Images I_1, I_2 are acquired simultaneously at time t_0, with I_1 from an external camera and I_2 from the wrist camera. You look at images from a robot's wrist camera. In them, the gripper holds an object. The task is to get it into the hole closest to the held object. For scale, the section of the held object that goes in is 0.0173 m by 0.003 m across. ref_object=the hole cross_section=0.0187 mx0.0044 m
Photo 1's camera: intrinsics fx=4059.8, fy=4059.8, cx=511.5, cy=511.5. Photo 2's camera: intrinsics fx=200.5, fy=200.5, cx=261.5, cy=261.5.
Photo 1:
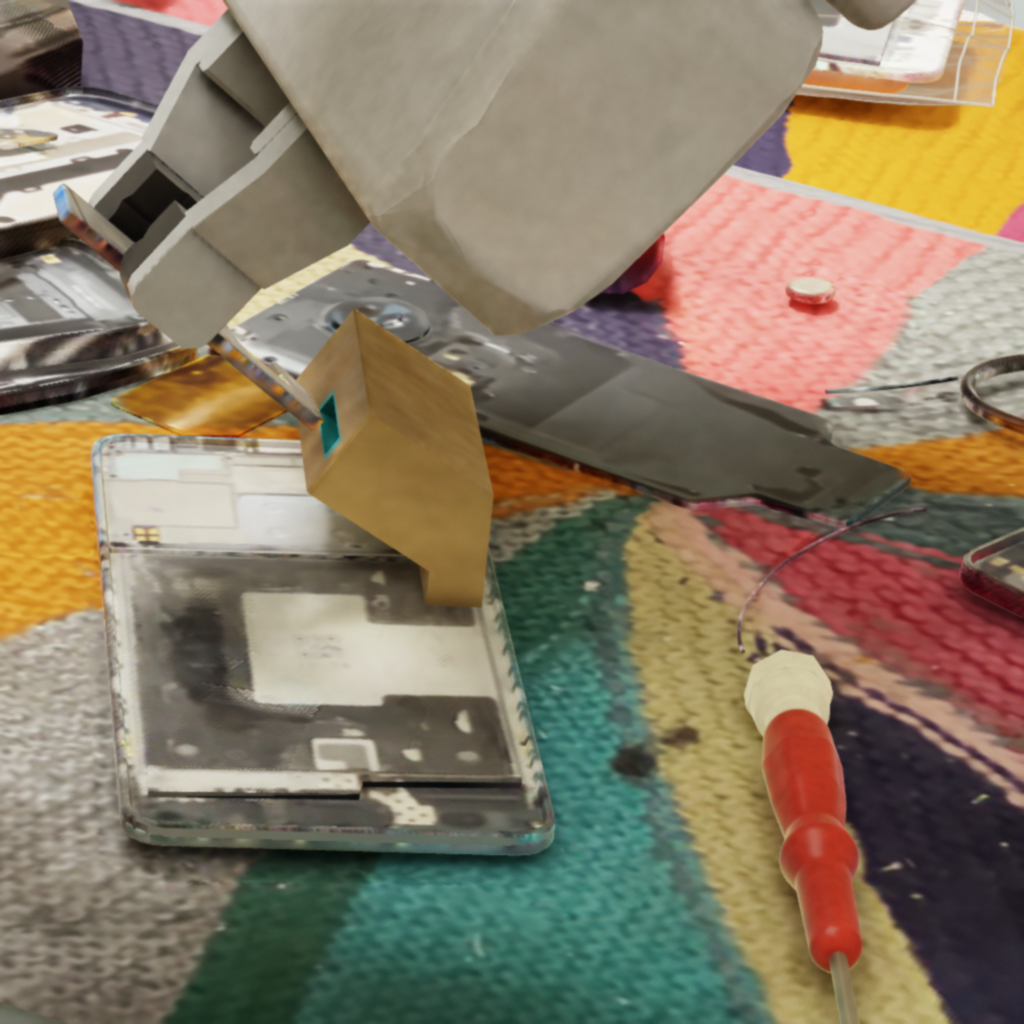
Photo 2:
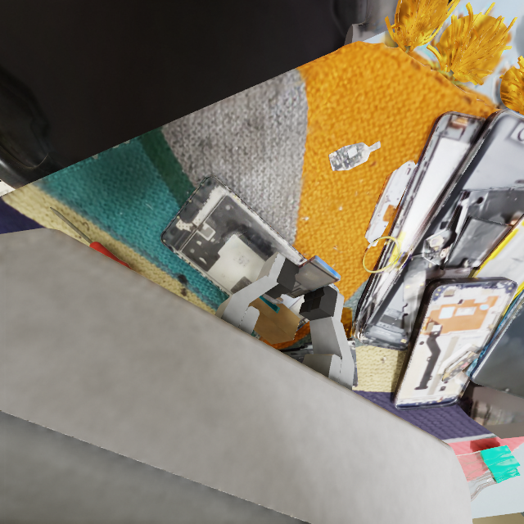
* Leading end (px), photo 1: (316, 415)
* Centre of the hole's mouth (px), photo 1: (329, 424)
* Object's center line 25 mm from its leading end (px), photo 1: (221, 336)
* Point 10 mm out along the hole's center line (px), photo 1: (286, 396)
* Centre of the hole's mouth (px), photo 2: (268, 302)
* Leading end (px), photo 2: (267, 298)
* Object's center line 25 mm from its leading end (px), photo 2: (284, 289)
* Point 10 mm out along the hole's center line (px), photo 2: (276, 298)
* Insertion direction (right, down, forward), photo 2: [-0.56, 0.41, 0.72]
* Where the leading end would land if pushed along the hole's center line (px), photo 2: (263, 300)
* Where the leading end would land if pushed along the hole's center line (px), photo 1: (335, 428)

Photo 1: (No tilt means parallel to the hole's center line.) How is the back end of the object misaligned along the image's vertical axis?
Tilted up

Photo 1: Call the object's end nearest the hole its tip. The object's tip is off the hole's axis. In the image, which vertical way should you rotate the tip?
Up

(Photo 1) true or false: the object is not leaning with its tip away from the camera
false

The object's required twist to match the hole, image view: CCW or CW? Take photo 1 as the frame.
CW

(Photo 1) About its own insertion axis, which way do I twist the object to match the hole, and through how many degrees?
Clockwise, through 7.3 degrees.

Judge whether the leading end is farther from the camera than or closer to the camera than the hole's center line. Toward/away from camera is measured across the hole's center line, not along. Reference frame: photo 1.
Closer

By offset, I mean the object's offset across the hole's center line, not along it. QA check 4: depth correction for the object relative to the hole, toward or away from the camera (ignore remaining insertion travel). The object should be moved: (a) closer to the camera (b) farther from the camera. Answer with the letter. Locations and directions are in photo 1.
b

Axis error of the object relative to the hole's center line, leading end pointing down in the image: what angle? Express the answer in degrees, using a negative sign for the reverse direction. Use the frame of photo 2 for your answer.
-0.3

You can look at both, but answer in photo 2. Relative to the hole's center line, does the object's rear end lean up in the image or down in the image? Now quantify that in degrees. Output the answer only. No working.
0.3 degrees down
